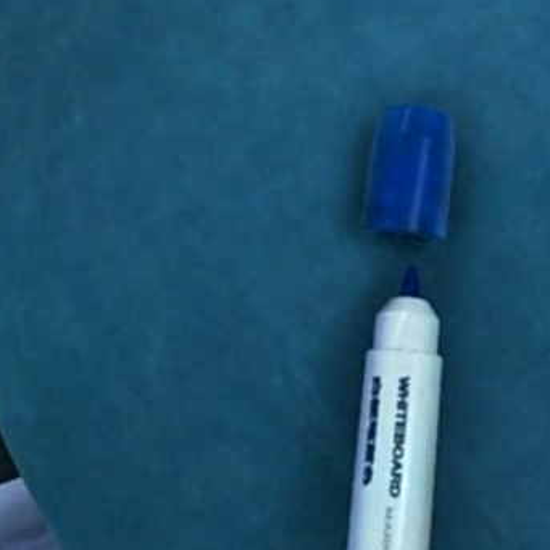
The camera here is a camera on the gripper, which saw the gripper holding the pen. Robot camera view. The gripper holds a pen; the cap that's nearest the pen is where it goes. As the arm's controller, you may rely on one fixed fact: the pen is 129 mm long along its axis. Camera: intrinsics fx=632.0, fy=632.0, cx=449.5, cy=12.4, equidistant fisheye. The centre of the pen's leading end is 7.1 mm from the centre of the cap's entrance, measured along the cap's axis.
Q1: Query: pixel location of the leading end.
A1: (412, 267)
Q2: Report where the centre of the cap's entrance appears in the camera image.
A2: (402, 235)
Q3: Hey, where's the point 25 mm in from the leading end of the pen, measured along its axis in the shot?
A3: (402, 377)
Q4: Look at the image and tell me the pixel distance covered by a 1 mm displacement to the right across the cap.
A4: 4.4
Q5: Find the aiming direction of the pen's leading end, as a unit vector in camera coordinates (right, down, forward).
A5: [0.06, -0.76, 0.65]
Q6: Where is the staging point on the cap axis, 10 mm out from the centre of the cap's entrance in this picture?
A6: (397, 278)
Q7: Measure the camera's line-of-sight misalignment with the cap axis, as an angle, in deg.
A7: 85
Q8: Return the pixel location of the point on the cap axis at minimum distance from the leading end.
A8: (399, 266)
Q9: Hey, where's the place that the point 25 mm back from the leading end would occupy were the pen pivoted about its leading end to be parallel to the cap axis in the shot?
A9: (399, 377)
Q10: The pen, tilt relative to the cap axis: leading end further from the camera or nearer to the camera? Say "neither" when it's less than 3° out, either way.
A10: Further
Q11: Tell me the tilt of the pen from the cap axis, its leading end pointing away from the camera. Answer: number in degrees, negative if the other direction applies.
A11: +15
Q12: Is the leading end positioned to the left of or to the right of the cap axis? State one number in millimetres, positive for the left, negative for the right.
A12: -3
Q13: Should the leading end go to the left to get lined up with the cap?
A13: Yes
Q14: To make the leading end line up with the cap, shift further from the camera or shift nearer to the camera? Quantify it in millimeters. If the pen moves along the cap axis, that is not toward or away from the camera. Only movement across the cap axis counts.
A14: Hard to tell from this view: somewhere between 9 mm nearer and 10 mm further. I'd look again from closer, or from another side.
